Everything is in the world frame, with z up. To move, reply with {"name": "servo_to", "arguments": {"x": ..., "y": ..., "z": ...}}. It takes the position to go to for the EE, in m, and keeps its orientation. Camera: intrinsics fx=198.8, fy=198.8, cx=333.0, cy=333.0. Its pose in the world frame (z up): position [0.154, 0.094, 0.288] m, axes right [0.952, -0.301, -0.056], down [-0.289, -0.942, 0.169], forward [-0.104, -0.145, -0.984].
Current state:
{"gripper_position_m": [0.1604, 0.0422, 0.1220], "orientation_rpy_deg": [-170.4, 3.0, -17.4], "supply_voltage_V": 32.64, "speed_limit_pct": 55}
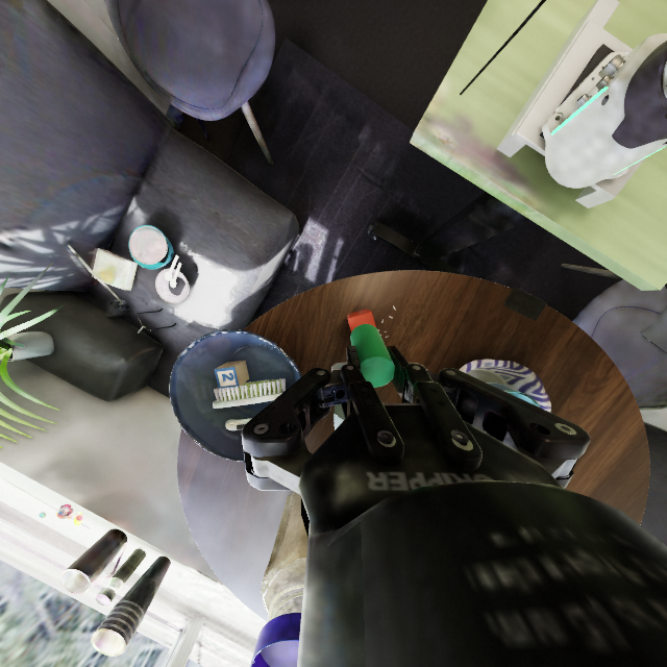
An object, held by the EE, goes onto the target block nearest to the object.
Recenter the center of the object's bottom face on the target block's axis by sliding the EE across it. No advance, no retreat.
{"name": "servo_to", "arguments": {"x": 0.1627, "y": 0.0476, "z": 0.1220}}

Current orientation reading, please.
[-170.4, 3.0, -17.4]
